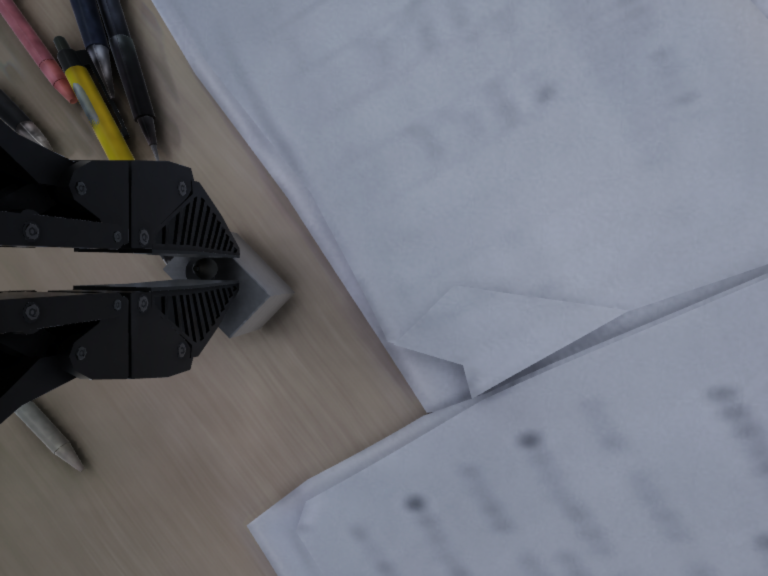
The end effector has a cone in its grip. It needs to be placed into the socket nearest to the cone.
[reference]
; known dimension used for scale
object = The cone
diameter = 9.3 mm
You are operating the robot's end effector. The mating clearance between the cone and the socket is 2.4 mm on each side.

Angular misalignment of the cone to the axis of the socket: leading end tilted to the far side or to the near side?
far side
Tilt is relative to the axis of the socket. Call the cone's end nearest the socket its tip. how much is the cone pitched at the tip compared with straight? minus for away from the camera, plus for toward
-16.1°
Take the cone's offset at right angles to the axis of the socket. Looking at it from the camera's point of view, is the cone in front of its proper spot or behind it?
front
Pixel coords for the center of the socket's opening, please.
[200, 272]
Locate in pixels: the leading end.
[206, 268]
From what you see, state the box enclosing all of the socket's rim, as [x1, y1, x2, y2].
[185, 256, 215, 288]
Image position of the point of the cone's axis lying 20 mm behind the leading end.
[196, 268]
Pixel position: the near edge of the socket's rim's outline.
[215, 272]
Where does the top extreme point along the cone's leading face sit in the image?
[206, 257]
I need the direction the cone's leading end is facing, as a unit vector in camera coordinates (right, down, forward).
[-0.17, -0.04, 0.98]
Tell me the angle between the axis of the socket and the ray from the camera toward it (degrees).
27.5°
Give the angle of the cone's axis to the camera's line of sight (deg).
10.7°
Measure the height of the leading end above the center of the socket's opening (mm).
1.7 mm
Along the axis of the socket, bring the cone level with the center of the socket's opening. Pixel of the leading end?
[208, 268]
